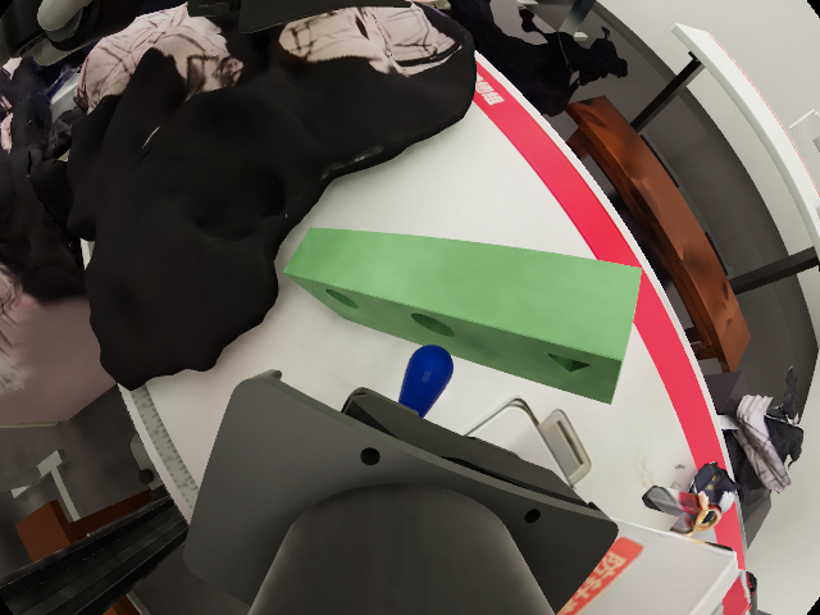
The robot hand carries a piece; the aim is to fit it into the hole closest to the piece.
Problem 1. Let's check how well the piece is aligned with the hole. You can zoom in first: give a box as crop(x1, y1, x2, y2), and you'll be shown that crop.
crop(350, 270, 520, 440)
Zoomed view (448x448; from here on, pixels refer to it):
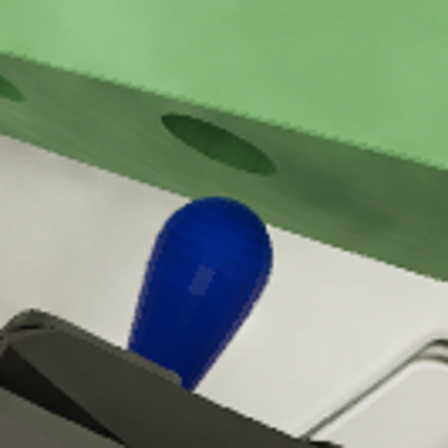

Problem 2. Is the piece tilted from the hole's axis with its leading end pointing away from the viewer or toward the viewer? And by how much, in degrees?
15° toward
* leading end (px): [239, 201]
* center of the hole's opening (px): [218, 145]
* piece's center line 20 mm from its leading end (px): [191, 304]
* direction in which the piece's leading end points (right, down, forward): [0.41, -0.91, 0.02]
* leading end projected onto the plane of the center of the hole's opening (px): [260, 155]
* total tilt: 15°
